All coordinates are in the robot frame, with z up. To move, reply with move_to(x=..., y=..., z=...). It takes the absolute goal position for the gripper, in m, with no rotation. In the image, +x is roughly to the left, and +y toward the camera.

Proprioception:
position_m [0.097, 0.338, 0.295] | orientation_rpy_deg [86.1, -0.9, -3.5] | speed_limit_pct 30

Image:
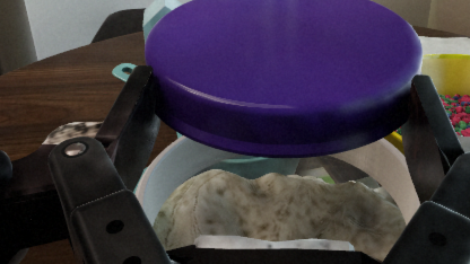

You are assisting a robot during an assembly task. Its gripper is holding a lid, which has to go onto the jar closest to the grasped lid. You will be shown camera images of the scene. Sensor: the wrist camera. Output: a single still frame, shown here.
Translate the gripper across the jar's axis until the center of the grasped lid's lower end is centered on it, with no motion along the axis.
move_to(x=0.099, y=0.370, z=0.295)
